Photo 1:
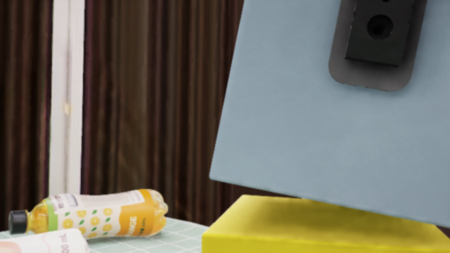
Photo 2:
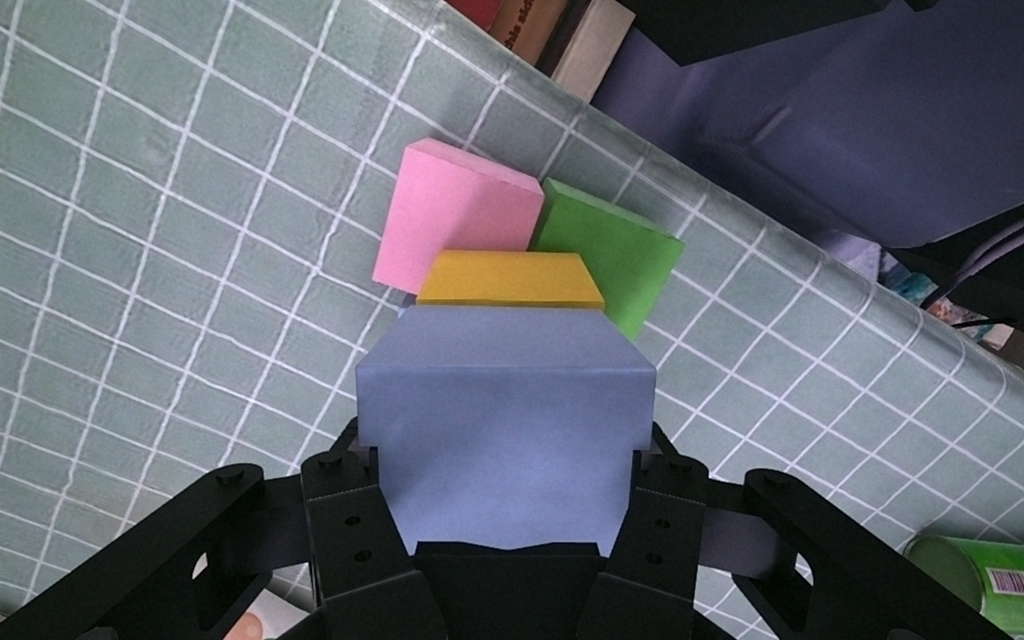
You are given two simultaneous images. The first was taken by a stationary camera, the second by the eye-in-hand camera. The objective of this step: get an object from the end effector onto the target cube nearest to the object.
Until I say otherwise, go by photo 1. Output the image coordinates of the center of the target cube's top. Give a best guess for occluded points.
[326, 215]
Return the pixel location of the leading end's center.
[326, 190]
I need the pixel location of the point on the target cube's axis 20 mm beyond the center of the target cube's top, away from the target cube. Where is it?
[328, 157]
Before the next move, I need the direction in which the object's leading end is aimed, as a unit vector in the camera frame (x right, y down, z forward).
[-0.19, 0.98, 0.03]
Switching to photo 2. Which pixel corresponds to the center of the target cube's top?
[508, 384]
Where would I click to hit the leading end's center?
[504, 395]
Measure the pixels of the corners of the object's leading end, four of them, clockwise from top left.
[410, 303], [601, 308], [590, 479], [413, 477]
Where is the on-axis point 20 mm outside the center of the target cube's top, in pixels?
[509, 412]
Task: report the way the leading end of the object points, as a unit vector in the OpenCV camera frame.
[-0.02, -0.23, 0.97]
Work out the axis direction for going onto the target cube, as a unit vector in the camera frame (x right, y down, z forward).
[-0.02, -0.38, 0.92]
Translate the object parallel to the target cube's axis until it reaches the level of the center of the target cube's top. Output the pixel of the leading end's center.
[504, 384]
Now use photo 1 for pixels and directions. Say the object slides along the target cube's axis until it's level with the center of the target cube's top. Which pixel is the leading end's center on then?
[325, 214]
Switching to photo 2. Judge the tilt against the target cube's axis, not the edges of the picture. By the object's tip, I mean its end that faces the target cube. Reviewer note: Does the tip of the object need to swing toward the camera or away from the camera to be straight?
The tip needs to swing 9° toward the camera.
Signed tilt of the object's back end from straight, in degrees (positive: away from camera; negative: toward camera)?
-9°
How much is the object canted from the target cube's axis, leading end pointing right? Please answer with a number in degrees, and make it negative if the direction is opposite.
0
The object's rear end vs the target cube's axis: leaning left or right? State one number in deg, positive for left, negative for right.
0
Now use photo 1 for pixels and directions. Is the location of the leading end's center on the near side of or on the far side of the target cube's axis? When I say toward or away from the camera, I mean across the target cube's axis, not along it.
Far side
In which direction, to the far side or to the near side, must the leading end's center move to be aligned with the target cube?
Near side
